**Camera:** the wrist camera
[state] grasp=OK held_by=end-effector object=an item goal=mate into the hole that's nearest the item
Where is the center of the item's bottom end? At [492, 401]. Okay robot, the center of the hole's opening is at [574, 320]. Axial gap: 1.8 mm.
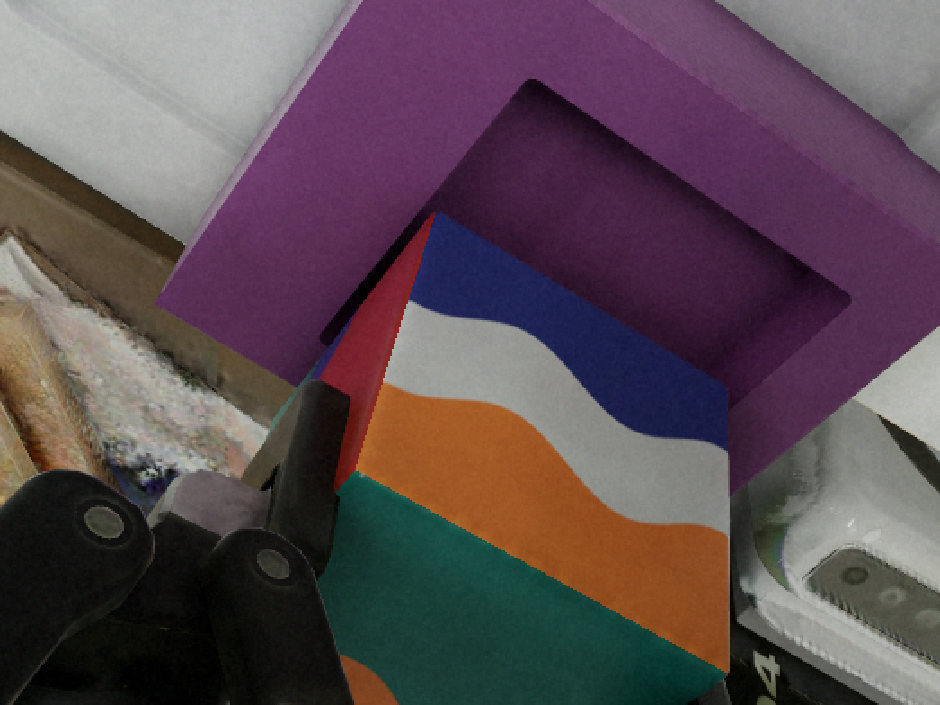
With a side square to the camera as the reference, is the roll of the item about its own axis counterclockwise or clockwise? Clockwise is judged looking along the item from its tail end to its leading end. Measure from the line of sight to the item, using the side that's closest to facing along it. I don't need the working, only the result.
Clockwise
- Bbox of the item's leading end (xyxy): [272, 204, 732, 563]

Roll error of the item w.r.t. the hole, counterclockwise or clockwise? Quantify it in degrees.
2° counterclockwise

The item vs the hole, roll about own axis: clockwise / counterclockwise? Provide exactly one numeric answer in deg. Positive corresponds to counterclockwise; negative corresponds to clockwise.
2

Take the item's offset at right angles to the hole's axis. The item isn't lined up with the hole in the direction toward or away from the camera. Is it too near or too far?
Too far

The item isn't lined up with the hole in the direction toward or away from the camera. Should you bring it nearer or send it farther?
Nearer

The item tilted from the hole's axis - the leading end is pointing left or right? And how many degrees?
1° right
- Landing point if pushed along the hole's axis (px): [493, 394]
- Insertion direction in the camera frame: [0.12, -0.57, 0.81]

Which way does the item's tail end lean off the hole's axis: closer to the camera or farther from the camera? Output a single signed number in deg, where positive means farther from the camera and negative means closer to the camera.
1
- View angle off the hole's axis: 37°
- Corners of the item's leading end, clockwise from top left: [436, 204], [732, 384], [537, 563], [272, 417]
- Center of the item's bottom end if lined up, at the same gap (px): [573, 326]
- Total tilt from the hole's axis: 2°
